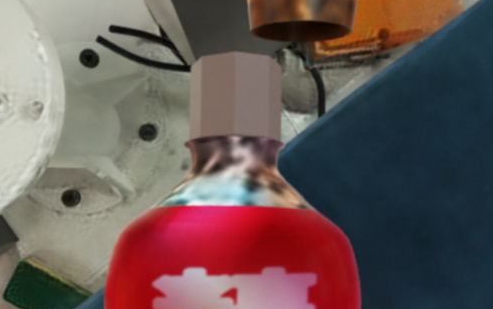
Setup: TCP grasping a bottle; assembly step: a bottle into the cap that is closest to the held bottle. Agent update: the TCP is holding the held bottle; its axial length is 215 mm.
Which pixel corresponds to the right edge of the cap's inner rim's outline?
(349, 32)
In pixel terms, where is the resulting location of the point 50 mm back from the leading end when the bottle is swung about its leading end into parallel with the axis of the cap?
(229, 246)
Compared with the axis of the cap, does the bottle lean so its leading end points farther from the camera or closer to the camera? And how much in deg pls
farther, 8°
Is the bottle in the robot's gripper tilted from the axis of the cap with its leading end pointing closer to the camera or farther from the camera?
farther
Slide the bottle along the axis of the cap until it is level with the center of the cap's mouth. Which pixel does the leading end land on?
(237, 29)
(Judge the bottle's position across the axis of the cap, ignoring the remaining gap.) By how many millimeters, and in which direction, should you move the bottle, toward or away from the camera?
2.4 mm away from the camera
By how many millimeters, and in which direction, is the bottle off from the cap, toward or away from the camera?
2.4 mm toward the camera
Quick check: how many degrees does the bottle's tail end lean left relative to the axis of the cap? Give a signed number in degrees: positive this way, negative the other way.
-1
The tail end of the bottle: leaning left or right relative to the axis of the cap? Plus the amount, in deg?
right, 1°
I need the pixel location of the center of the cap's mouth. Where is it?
(300, 32)
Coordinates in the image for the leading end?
(235, 66)
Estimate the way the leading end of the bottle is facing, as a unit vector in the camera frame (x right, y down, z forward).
[0.02, -0.99, 0.10]
